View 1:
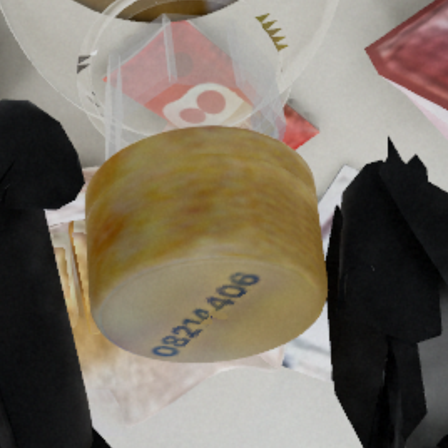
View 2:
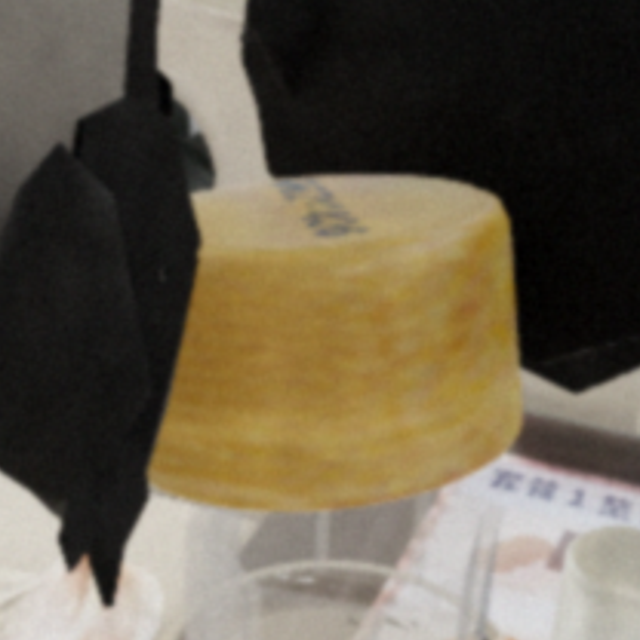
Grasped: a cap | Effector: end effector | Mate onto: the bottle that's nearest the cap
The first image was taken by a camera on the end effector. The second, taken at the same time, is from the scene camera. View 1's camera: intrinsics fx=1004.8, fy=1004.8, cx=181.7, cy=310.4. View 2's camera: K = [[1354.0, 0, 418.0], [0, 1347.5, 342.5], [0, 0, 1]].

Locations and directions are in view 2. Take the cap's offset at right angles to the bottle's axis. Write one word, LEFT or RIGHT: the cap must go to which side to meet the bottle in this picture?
RIGHT

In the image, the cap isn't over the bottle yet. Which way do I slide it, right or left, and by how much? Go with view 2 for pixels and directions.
Right, 2.1 mm

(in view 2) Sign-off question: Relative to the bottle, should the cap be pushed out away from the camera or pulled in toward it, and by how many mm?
In toward the camera, 2.3 mm

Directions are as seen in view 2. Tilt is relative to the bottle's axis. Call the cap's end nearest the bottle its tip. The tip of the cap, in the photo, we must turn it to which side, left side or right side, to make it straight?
left

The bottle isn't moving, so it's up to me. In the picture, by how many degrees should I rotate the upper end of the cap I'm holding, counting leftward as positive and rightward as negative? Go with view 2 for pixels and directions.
-9°

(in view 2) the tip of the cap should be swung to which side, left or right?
left

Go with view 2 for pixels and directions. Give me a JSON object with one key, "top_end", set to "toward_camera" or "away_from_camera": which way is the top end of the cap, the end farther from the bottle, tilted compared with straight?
{"top_end": "away_from_camera"}
